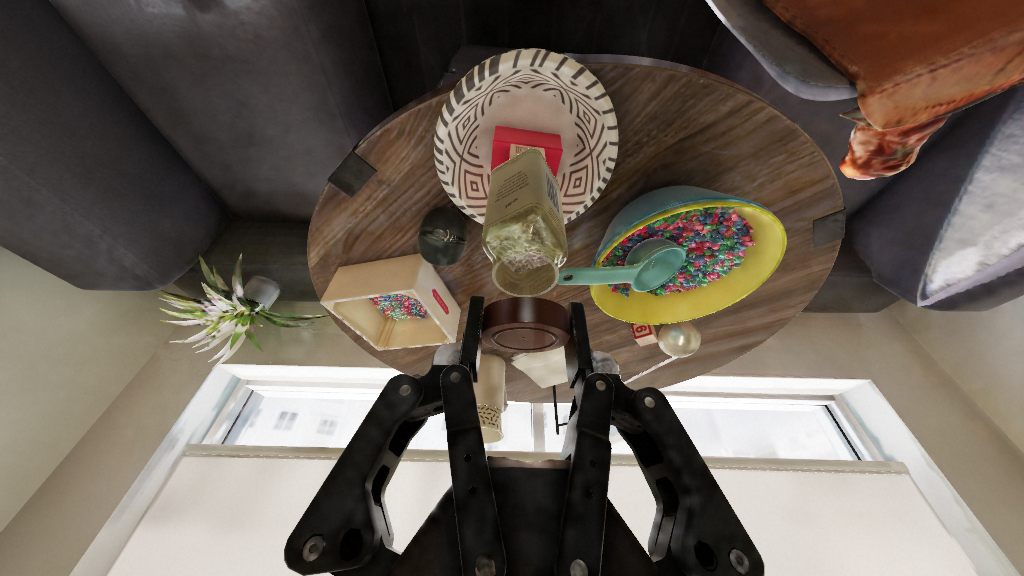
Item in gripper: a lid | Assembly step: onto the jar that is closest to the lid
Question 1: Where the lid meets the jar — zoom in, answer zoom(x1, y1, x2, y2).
zoom(460, 240, 600, 380)
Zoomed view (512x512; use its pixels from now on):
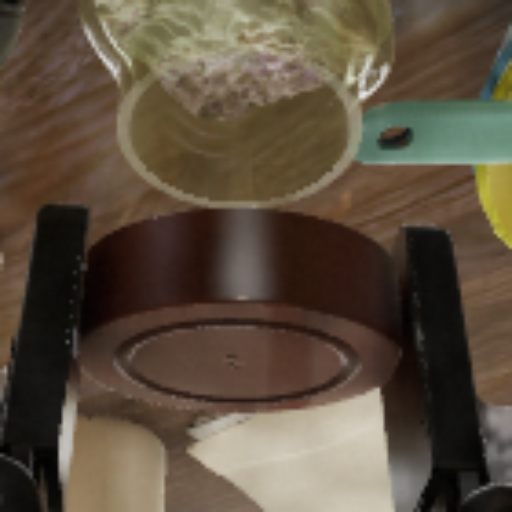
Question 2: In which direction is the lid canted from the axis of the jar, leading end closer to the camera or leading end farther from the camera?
Closer
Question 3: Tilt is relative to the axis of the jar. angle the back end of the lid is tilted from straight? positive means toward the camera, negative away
-11°
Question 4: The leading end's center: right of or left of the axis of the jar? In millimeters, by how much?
0 mm
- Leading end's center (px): x=237, y=280
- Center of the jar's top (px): x=239, y=134
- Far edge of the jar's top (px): x=238, y=209
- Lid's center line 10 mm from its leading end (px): x=236, y=348
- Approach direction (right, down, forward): [0.03, -0.77, 0.64]
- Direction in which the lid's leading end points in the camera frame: [0.03, -0.87, 0.48]
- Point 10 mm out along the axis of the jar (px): x=238, y=183
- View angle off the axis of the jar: 48 degrees
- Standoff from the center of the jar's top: 28 mm
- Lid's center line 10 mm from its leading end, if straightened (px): x=237, y=342
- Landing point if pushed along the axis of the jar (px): x=237, y=133
